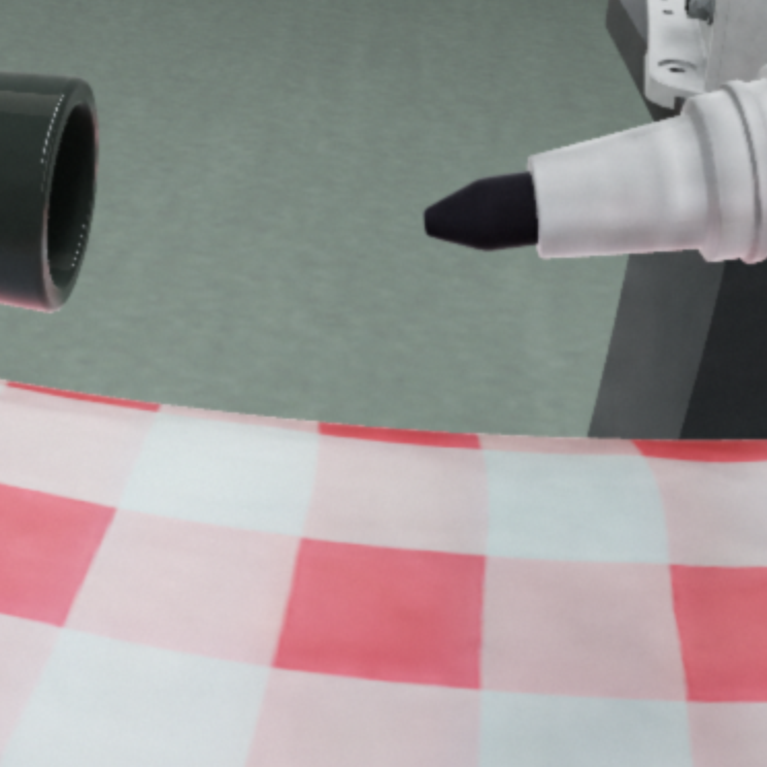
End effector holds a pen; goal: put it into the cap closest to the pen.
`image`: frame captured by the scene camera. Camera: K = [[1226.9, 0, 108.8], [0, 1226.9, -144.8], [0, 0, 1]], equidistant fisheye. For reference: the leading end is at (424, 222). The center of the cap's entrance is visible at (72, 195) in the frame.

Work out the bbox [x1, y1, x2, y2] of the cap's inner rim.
[47, 103, 93, 286]
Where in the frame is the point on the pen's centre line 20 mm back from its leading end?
(711, 177)
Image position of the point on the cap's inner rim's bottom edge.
(60, 287)
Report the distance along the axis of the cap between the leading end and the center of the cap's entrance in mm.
23.9 mm
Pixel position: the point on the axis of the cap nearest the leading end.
(425, 231)
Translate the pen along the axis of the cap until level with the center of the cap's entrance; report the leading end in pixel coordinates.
(79, 188)
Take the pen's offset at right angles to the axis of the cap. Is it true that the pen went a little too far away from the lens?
Yes
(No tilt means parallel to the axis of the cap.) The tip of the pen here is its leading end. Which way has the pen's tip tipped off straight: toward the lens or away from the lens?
Away from the lens, by 5°.
